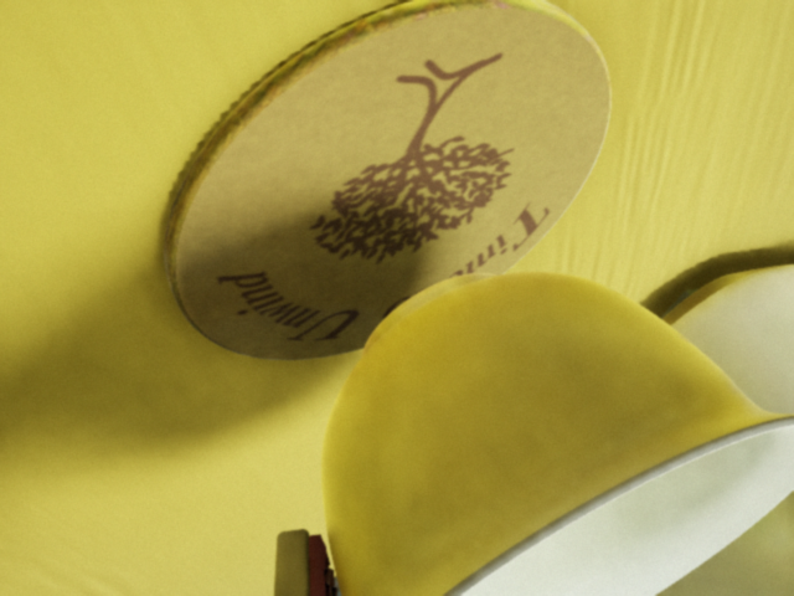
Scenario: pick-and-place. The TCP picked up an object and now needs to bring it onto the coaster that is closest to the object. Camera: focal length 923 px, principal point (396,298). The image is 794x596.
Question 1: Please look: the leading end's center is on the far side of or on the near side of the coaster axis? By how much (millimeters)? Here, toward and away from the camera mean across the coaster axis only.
far side, 4.7 mm
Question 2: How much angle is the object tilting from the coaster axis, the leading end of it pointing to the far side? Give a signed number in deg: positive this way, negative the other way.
+1
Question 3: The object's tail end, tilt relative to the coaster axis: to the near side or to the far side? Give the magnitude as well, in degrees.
near side, 1°
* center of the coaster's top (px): (406,211)
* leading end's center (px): (437,330)
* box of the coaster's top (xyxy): [171, 2, 613, 361]
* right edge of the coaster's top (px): (613,82)
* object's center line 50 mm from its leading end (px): (575,557)
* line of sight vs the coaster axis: 56°
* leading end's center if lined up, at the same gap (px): (463,301)
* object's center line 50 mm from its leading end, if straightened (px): (575,558)
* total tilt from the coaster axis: 1°
